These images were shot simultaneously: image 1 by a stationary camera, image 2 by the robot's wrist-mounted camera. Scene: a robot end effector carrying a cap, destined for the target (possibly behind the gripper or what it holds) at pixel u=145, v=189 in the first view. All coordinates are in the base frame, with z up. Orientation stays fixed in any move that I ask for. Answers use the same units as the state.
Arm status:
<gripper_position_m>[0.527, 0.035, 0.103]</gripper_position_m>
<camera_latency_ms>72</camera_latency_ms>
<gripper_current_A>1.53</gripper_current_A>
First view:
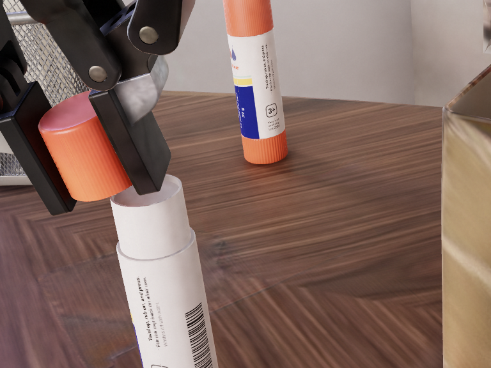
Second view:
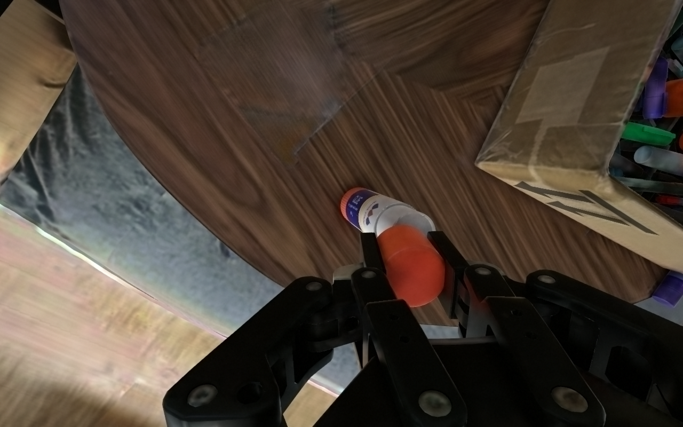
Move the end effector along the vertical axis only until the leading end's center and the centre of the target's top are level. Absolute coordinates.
[0.527, 0.035, 0.096]
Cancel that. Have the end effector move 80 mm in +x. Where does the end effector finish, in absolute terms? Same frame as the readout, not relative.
[0.607, 0.035, 0.103]
